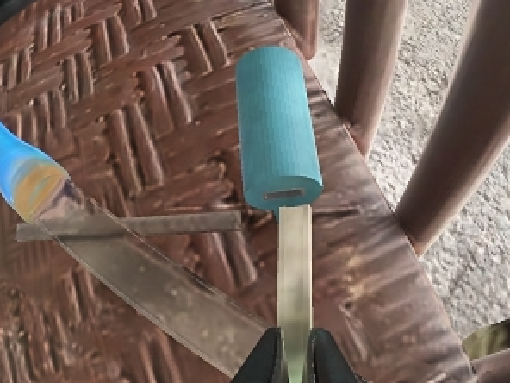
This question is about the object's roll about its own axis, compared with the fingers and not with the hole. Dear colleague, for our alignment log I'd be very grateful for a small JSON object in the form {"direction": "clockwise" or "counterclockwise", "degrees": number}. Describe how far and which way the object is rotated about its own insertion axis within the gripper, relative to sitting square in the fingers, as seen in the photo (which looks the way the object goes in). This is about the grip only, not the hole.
{"direction": "counterclockwise", "degrees": 14}
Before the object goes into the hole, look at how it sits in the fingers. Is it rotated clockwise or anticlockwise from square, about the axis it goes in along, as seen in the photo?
It's rotated anticlockwise from square.
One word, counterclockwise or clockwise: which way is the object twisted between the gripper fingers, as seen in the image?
counterclockwise
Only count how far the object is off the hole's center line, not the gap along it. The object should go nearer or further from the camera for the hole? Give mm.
Nearer, 2.4 mm.
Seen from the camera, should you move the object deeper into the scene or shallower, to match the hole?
Shallower
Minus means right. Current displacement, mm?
-2.5 mm
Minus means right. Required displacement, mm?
2.5 mm
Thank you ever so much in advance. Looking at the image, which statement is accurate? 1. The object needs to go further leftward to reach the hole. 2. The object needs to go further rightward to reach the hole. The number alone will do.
1
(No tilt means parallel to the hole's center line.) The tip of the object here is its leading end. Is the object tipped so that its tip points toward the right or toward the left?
Its tip points toward the right.
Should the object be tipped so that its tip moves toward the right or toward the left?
Its tip should move toward the left.
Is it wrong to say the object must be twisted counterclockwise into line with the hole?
Yes
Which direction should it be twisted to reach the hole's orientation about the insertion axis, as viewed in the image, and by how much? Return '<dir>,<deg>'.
clockwise,13
